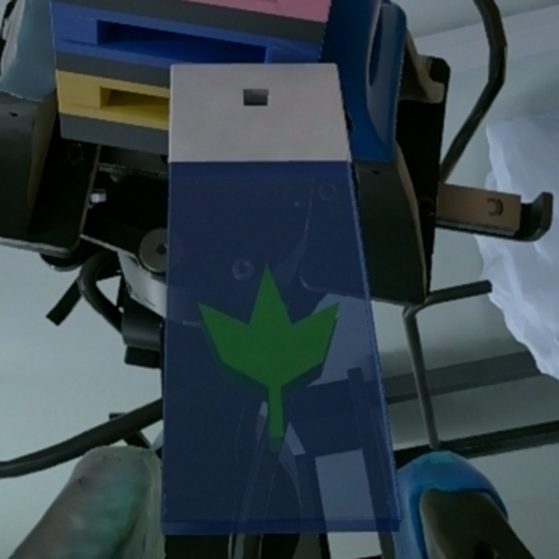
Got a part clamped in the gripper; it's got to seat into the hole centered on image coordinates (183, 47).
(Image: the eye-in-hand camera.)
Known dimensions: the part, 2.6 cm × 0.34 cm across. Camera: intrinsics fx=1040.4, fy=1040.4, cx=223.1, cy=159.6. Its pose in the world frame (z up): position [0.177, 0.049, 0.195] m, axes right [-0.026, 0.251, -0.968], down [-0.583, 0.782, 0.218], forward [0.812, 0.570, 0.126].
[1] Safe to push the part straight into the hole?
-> Not yet. Swing the part's tail end 9° to the left and 8° away from the viewer, pivoting on its leading end. Roll it 4° clockwise, as seen from its tail end. Shift the part 11.8 mm to the left and 2.8 mm away from the viewer. Then guide it straight in.
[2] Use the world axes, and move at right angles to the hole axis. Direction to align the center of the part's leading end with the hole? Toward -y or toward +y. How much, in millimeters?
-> -y, 2.7 mm
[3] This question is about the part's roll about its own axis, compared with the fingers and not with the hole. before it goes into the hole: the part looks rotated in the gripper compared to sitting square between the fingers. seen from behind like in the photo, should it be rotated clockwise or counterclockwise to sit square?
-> counterclockwise
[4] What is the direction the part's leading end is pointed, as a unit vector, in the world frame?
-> [0.99, -0.15, -0.05]
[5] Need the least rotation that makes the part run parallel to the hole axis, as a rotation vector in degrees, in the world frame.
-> [2, 11, -4]
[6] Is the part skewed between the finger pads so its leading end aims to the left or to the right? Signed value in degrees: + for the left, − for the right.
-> +3
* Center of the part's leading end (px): (253, 70)
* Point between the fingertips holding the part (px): (281, 415)
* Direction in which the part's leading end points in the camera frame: [-0.02, -0.70, 0.71]
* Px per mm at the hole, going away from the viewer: 4.3
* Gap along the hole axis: 4.3 mm
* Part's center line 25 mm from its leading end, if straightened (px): (228, 195)
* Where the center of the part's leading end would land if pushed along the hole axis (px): (257, 51)
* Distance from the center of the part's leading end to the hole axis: 12.1 mm
